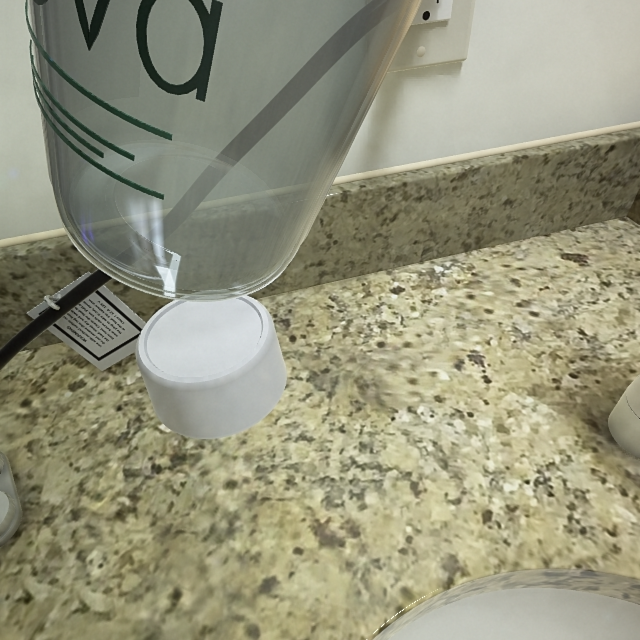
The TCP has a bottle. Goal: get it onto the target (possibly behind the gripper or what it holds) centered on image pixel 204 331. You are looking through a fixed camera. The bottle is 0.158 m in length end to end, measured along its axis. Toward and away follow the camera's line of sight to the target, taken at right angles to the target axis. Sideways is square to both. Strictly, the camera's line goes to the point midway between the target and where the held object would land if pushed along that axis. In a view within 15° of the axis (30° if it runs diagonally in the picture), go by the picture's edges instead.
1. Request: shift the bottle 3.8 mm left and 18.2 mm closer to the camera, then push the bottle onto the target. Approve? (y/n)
No. Tilt the bottle's tail end 19° left and 17° farther from the camera, pivoting on its lower end. Then make that move, and guide it straight on.
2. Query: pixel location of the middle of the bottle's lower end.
(186, 214)
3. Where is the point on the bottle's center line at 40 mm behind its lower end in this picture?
(217, 50)
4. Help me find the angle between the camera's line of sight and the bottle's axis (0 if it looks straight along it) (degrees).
47°
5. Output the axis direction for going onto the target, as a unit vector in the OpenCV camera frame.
[0.05, 0.72, 0.70]
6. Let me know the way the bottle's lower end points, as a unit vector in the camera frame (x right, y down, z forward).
[-0.35, 0.57, 0.75]
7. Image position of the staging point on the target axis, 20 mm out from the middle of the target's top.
(183, 266)
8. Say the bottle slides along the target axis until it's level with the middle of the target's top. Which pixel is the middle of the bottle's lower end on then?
(205, 283)
